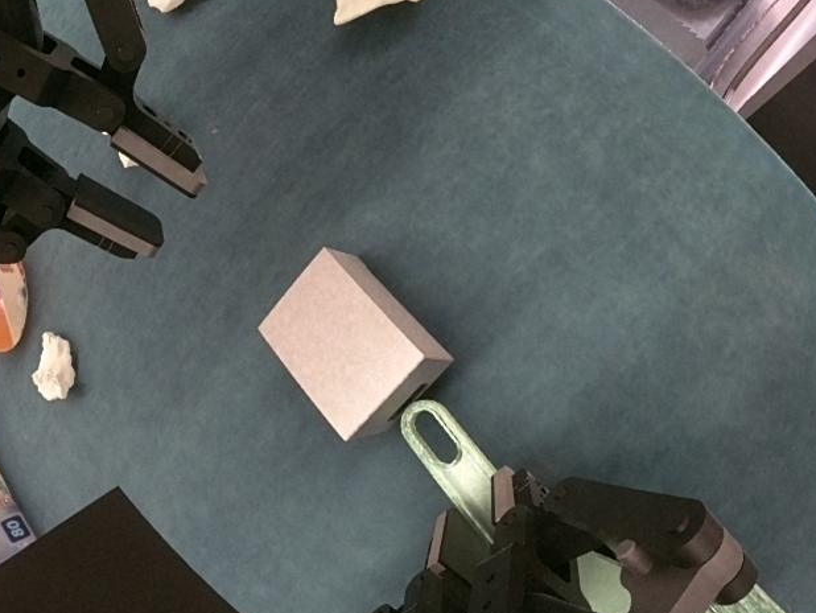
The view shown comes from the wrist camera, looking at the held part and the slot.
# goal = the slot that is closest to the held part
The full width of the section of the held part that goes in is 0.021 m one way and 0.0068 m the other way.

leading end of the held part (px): [411, 405]
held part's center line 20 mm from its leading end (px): [440, 443]
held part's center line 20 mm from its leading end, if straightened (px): [444, 440]
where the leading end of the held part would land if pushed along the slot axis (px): [409, 403]

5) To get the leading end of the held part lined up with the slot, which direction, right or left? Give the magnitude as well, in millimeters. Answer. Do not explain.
0.4 mm left

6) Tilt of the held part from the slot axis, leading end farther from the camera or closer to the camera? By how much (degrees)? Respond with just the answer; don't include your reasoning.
0.9° farther

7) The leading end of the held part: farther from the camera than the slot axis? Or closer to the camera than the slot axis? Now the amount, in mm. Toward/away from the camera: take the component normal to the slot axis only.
Unclear from this view: probably between 1.0 mm closer and 9.0 mm farther. A closer look or another angle would help.

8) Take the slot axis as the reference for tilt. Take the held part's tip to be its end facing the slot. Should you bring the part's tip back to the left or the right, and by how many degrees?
The left, 5.6°

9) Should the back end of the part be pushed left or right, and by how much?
Right, 5.6°
